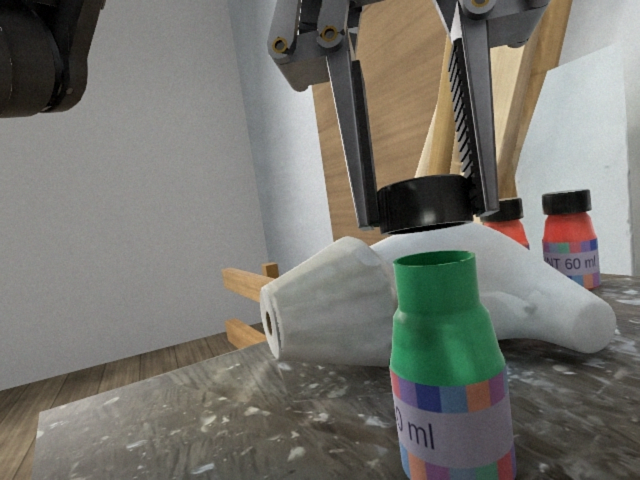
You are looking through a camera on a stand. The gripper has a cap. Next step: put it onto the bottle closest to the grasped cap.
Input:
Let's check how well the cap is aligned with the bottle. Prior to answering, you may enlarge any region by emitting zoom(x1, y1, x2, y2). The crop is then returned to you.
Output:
zoom(350, 140, 510, 300)
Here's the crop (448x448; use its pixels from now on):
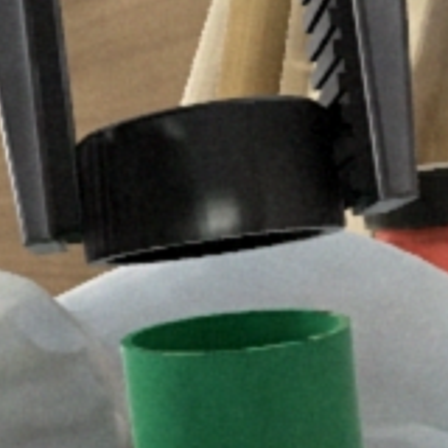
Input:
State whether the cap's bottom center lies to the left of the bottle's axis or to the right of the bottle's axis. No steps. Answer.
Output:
left
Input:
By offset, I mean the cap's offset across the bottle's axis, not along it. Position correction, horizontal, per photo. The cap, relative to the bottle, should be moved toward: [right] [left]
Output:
Right
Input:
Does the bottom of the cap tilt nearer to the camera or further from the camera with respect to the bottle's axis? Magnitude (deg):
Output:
10 degrees nearer
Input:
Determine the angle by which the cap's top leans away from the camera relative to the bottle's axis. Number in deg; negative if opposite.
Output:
+10
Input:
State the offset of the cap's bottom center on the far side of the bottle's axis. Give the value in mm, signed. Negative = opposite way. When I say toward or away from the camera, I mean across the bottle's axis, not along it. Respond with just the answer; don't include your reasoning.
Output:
+16.5
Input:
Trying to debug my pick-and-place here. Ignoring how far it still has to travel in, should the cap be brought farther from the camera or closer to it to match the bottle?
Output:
Closer
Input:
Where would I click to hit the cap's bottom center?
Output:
(212, 248)
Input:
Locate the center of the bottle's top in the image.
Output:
(232, 330)
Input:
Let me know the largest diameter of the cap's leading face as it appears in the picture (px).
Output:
264
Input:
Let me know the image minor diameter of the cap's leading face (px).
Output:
18
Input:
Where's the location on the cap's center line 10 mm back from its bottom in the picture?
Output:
(202, 178)
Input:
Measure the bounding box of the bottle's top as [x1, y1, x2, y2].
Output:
[120, 308, 351, 354]
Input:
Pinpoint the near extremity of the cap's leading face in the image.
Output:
(210, 238)
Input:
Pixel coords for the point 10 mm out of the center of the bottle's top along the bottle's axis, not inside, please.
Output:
(223, 252)
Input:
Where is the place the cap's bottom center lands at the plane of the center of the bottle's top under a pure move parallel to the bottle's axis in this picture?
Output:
(219, 310)
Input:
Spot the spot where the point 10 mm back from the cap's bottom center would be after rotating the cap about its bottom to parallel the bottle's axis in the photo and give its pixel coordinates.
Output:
(204, 177)
